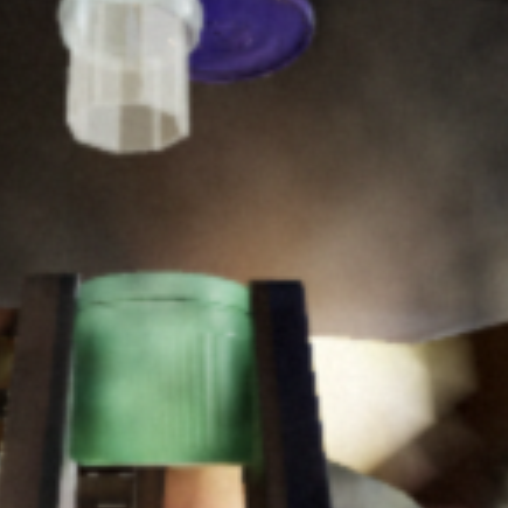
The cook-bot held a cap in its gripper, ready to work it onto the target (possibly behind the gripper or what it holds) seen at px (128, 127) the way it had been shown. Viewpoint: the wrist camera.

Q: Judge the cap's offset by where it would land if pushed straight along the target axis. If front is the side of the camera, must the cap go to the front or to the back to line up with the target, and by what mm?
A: To the back, 7 mm.

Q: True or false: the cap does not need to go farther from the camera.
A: False

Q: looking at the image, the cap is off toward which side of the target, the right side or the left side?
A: the right side
